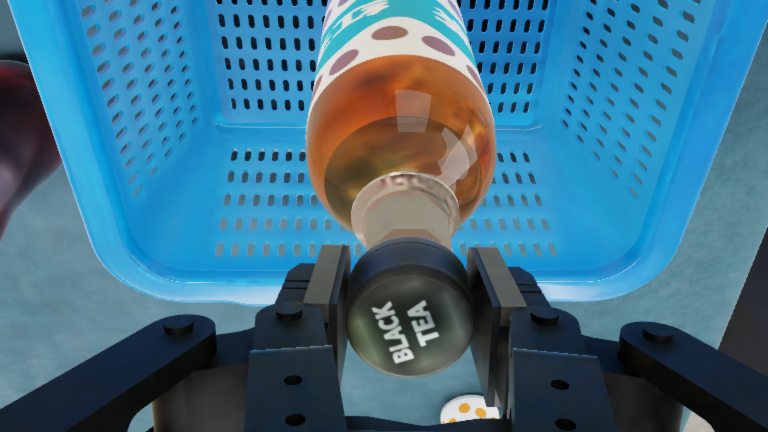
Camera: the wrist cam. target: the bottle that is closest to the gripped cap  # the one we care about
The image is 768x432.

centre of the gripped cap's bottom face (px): (408, 291)
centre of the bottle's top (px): (407, 257)
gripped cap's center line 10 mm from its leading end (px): (409, 312)
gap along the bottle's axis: 18.8 mm
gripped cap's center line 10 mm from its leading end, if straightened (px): (410, 321)
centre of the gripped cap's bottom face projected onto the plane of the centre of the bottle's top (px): (405, 242)
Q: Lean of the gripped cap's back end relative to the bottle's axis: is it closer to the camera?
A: yes
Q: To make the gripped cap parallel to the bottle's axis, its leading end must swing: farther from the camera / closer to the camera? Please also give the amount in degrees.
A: 15.4 degrees closer
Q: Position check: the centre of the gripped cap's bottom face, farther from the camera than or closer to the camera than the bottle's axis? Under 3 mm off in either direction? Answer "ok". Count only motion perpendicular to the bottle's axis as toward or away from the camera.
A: closer
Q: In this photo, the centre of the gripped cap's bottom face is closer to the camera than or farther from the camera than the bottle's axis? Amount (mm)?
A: 5.5 mm closer
